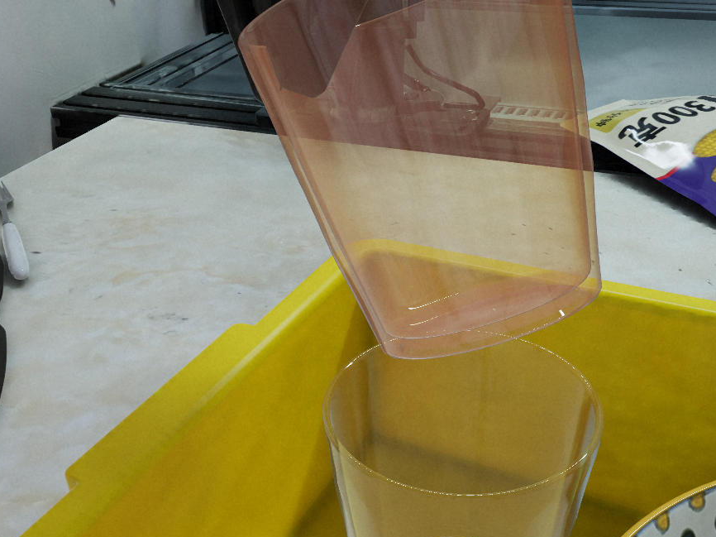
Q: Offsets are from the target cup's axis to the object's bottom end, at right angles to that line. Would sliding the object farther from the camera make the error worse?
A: No
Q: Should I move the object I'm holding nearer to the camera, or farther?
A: I should move it farther.
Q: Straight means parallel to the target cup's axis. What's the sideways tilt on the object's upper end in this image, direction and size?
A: Left, 18.7°
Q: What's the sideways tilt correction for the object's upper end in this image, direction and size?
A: Right, 18.7°
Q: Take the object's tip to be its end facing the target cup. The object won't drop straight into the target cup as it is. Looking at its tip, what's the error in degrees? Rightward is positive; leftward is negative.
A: +18.7°
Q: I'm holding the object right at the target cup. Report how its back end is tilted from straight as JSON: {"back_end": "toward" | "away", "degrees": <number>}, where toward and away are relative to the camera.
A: {"back_end": "away", "degrees": 18.9}
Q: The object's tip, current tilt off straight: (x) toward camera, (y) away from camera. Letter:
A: x
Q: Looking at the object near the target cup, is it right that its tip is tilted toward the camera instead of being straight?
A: Yes
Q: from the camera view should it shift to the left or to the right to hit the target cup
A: to the left
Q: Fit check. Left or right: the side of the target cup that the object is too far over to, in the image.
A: Right
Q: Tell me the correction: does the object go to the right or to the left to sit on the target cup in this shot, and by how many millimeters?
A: To the left, 7 millimeters
